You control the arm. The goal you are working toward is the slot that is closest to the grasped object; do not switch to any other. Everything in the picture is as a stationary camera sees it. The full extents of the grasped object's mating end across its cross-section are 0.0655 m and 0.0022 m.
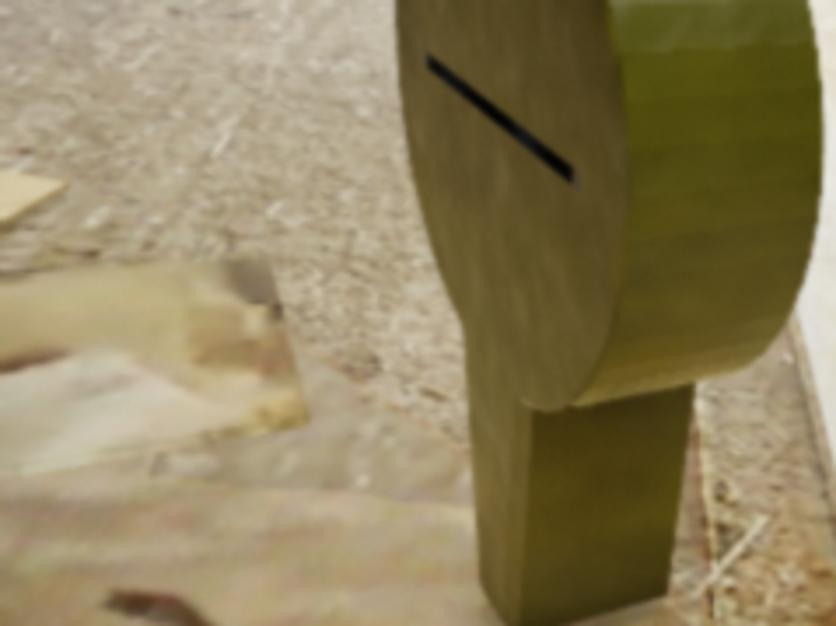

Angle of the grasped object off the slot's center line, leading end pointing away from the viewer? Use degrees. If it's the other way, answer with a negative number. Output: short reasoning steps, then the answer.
If it were straight, the grasped object would be seen about 79° from end-on
It's seen about 86° from end-on
Its rear end leans 86 - 79 = 7° away from the viewer, so its leading end points toward the viewer
So: -7

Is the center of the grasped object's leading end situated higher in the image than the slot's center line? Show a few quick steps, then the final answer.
Leading end at [290, 333], slot at [492, 112]
Gap along the axis ≈ 36.9 mm
Pushed straight in, it lands at [507, 299]
Its miss has a component of 187.1 px toward the bottom of the picture
Scale that way ≈ 5.74 px/mm
Offset = 187.1 / 5.74 = 32.6 mm
So: No

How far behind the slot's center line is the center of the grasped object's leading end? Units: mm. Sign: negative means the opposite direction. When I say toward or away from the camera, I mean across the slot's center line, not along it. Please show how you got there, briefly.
Leading end at [290, 333], slot at [492, 112]
Gap along the axis ≈ 36.9 mm
Pushed straight in, it lands at [507, 299]
Its miss has a component of 13.1 px away from the viewer
Scale that way ≈ 1.99 px/mm
Offset = 13.1 / 1.99 = 6.6 mm
So: +6.6

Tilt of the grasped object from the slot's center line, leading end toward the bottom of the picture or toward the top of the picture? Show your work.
Leading end at [290, 333]
30 mm back along its center line: [79, 354]
If it were straight, that would be at [81, 366]
The difference has a component of 10.3 px toward the top of the picture
At about 6.55 px/mm, that's 10.3 / 6.55 = 1.6 mm
Its rear end leans asin(1.6 / 30) = 3° that way, so its leading end points toward the bottom of the picture
So: Down
